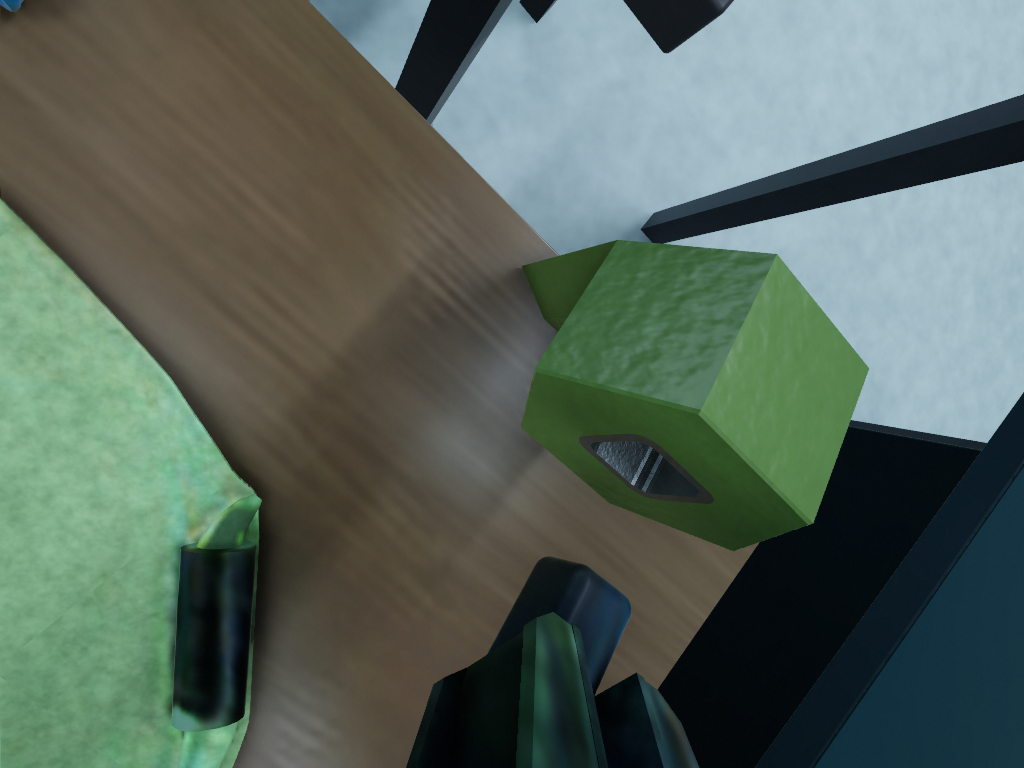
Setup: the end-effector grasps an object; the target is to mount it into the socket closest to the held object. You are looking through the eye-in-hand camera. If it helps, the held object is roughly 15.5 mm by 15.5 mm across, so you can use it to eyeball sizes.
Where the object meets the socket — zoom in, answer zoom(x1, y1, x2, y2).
zoom(450, 340, 810, 700)
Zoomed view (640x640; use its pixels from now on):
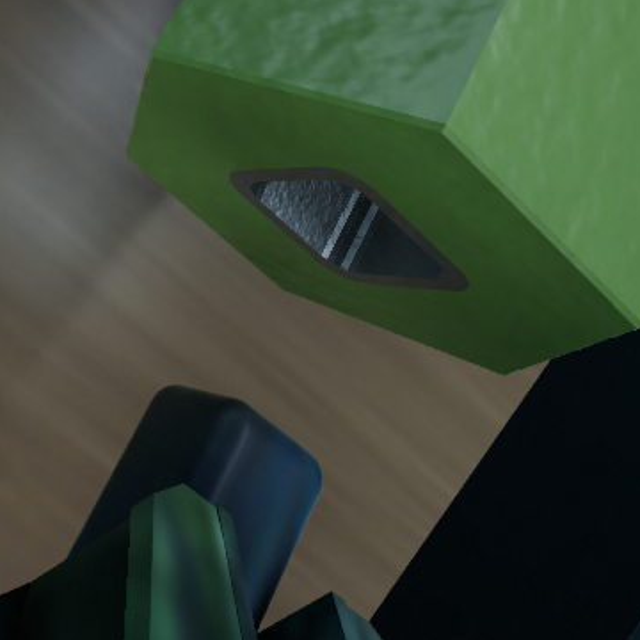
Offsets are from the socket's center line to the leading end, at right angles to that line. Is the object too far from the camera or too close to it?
Too close to the camera, by 7.2 mm.
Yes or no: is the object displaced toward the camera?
Yes
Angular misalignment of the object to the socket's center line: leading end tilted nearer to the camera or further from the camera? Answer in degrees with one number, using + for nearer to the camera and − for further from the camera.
-0.8
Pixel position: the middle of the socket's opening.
[343, 229]
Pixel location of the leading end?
[246, 418]
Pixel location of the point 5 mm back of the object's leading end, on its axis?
[224, 462]
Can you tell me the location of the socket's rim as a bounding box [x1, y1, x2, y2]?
[239, 178, 456, 281]
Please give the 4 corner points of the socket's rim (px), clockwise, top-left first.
[239, 182], [347, 178], [456, 281], [339, 271]
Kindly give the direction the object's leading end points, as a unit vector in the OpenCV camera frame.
[0.50, -0.77, 0.40]
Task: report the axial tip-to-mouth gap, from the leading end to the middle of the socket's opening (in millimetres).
26.9 mm
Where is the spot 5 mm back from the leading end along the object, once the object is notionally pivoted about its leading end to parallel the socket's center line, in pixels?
[224, 462]
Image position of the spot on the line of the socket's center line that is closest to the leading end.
[241, 430]
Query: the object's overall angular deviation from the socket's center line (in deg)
1.0°
